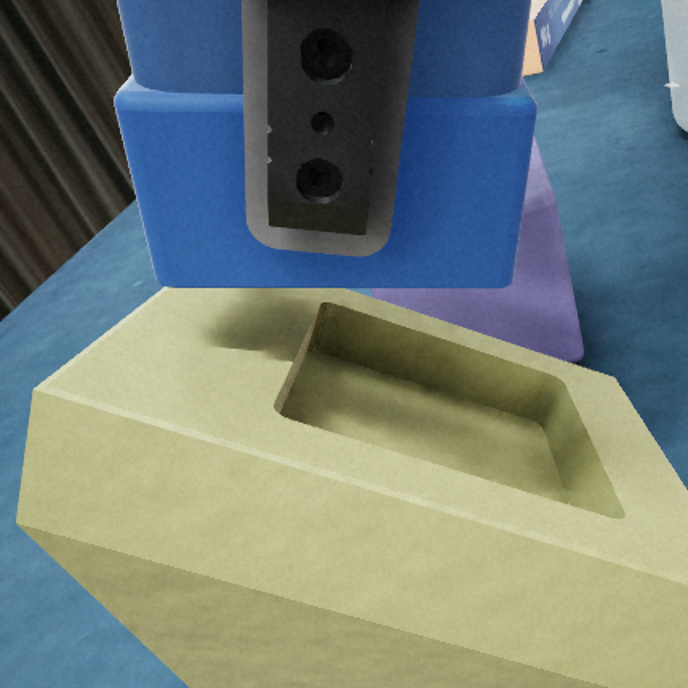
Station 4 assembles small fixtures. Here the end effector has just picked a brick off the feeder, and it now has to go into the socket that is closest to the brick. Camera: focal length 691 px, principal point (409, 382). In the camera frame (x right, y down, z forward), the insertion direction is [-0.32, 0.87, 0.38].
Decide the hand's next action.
Tilt the brick's back end 15° to the right and 18° away from the viewer, pivoting on its leading end. Twist it 7° clockwise, as seen from its back end. Move the brick 34.2 mm to the right and 9.8 mm toward the viewer. Then slide it straight in.
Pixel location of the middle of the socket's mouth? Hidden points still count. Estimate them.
(449, 391)
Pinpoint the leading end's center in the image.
(342, 207)
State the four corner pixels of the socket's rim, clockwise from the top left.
(322, 299), (562, 378), (630, 523), (268, 412)
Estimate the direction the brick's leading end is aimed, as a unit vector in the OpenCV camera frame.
[-0.03, 0.76, 0.65]
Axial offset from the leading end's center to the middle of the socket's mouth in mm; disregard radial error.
27.7 mm
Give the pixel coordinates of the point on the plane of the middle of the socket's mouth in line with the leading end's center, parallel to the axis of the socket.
(307, 325)
